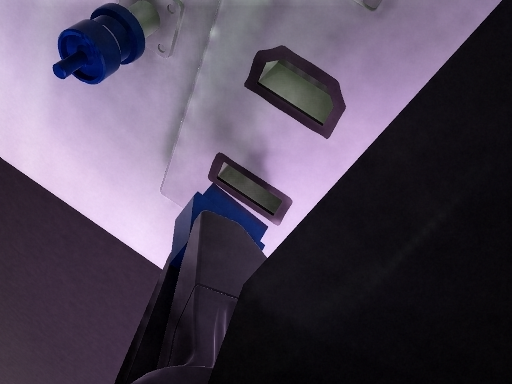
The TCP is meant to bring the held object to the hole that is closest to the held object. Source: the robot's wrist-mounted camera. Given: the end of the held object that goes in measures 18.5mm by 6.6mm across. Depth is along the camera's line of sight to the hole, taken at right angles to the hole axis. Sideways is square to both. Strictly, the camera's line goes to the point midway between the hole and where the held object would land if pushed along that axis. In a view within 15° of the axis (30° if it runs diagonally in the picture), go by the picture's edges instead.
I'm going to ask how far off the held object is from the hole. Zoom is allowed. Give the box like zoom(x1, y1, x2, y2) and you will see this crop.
zoom(200, 130, 330, 260)
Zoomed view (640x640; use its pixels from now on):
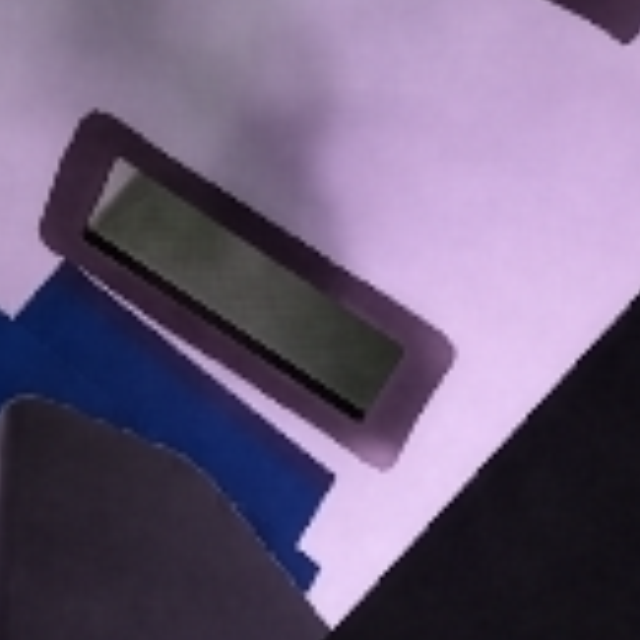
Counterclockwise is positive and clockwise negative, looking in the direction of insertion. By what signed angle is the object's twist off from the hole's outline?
-9°
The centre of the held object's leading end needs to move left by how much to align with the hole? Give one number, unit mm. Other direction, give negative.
1
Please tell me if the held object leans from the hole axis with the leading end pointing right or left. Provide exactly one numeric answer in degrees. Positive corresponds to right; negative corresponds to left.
-2
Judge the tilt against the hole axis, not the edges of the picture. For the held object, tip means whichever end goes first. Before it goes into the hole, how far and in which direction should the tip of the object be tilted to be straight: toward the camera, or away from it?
17° toward the camera
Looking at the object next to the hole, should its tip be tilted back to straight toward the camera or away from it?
Its tip should be tilted back toward the camera.
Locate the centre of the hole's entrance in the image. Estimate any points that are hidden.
(239, 291)
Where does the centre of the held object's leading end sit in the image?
(168, 407)
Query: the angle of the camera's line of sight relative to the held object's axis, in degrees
34°
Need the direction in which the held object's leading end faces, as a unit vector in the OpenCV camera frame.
[0.30, -0.43, 0.85]
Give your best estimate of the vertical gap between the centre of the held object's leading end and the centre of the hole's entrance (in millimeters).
9 mm
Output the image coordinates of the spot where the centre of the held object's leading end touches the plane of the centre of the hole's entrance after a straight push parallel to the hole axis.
(251, 304)
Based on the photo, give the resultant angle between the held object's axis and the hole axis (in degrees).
17°
